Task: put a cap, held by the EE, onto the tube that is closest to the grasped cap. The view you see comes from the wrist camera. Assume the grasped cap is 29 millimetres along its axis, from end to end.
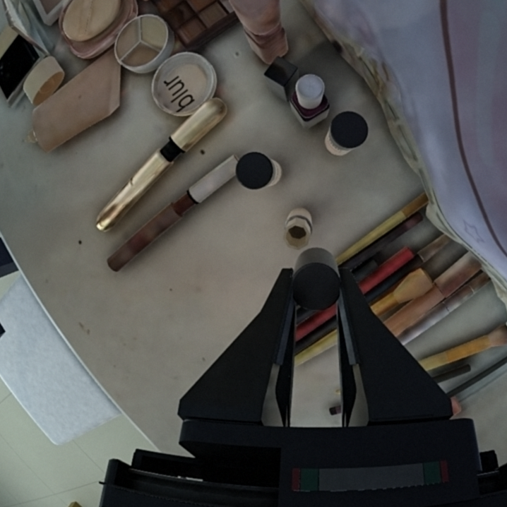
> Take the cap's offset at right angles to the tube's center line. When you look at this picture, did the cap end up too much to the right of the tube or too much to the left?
right
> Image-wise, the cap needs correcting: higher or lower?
Higher
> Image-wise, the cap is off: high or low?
Low
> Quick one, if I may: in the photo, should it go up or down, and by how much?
Up, 9.3 mm
